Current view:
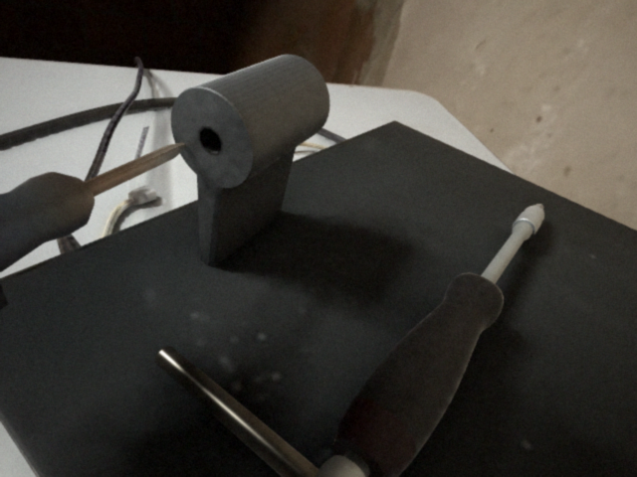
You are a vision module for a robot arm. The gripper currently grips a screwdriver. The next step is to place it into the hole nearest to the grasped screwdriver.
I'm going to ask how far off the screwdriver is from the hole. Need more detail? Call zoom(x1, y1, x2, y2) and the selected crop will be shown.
zoom(110, 50, 260, 200)
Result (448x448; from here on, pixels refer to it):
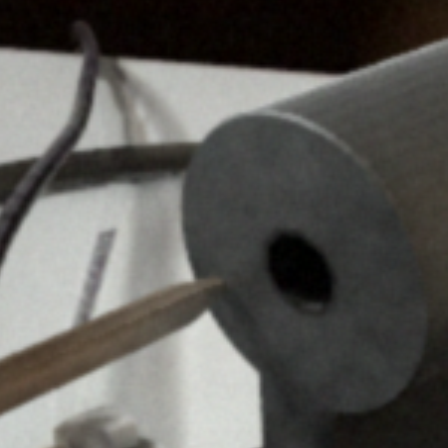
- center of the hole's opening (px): (299, 272)
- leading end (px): (222, 285)
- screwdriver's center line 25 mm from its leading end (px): (26, 377)
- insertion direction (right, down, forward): [0.47, -0.51, 0.72]
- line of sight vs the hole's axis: 47°
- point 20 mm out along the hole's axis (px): (142, 353)
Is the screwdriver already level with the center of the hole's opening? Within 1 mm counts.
yes
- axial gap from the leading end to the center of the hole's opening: 0.1 mm
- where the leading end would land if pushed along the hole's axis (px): (223, 285)
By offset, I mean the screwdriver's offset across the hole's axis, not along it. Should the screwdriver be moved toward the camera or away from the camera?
toward the camera
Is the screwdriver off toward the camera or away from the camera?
away from the camera
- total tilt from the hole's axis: 4°
